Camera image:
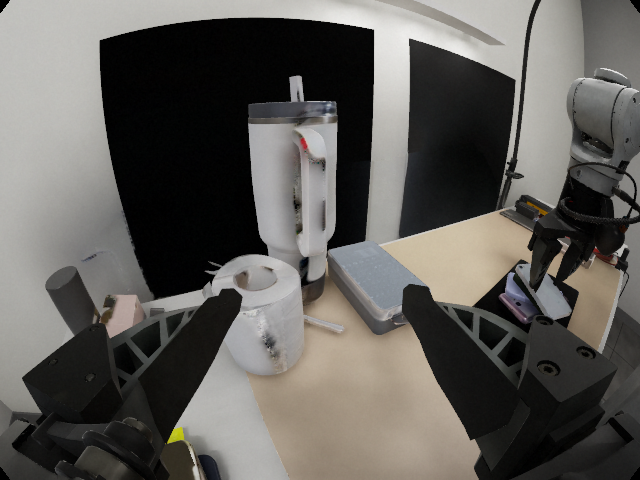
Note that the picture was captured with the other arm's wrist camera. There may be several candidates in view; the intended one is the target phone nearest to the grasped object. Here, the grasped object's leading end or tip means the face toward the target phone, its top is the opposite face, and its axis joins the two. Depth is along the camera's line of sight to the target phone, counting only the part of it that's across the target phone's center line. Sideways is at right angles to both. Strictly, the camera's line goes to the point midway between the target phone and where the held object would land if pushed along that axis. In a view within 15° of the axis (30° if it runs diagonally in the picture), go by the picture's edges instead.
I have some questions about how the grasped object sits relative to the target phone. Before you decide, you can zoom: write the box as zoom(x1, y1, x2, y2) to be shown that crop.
zoom(490, 230, 600, 340)
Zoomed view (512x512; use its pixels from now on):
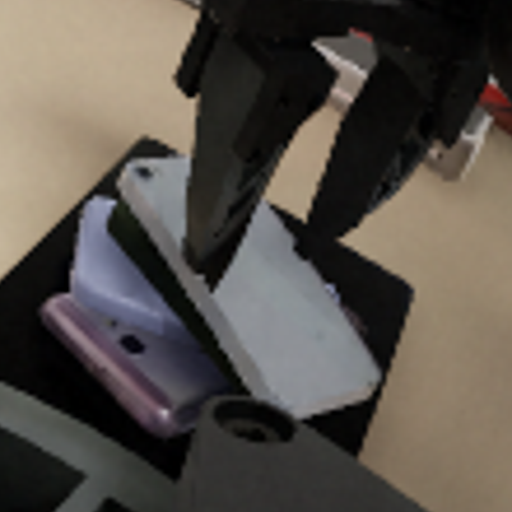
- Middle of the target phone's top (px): [238, 273]
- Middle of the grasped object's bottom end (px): [245, 283]
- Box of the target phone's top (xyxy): [105, 189, 369, 376]
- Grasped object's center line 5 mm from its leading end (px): [252, 273]
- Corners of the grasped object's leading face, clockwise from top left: [109, 177], [219, 168], [379, 396], [269, 426]
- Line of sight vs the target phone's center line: 62°
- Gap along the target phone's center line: 7 mm
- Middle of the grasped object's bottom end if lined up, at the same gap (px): [246, 257]
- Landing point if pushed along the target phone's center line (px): [236, 301]
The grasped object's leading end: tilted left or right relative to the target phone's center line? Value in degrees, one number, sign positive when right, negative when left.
-5
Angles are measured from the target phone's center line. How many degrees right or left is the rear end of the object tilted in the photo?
5° right.
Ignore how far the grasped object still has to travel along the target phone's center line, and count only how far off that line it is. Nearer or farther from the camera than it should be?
nearer
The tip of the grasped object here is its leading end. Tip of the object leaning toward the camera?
No
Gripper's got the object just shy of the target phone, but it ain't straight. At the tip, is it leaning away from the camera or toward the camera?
Away
